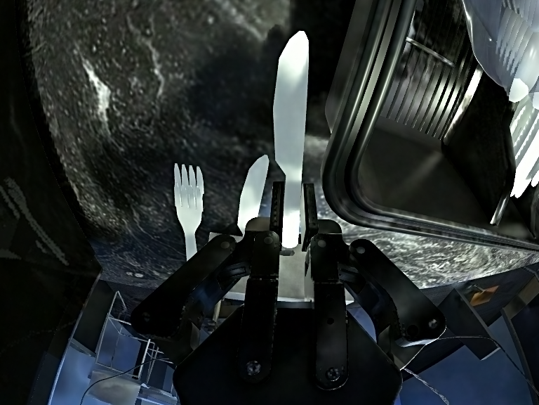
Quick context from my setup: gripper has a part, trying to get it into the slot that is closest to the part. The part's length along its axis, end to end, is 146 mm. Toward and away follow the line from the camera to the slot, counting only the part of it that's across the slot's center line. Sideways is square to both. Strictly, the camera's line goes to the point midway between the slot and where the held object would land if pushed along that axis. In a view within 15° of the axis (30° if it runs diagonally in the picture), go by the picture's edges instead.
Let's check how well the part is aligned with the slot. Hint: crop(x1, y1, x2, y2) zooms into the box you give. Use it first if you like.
crop(260, 190, 360, 290)
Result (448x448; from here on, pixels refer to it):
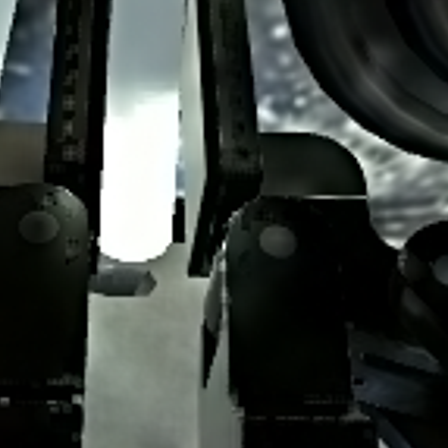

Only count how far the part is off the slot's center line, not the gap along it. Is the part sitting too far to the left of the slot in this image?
No

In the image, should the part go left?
Yes

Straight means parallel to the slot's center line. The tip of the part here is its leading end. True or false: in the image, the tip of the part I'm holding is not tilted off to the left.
True

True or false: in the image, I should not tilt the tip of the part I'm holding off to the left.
False

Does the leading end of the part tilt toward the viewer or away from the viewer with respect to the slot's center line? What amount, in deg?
7° toward

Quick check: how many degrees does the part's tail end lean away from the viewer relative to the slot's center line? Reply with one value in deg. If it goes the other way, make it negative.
7

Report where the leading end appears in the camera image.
(133, 258)

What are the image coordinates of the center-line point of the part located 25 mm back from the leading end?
(136, 162)

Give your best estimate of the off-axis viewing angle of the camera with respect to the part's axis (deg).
36

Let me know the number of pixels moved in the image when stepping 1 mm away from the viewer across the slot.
5.1

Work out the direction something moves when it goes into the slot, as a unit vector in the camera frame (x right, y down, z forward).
[-0.14, 0.54, 0.83]

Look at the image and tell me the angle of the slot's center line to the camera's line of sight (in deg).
24

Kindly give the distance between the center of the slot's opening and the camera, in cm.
19.7 cm

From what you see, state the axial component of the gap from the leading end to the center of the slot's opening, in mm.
10.7

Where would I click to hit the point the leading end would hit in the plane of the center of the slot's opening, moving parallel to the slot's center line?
(120, 280)
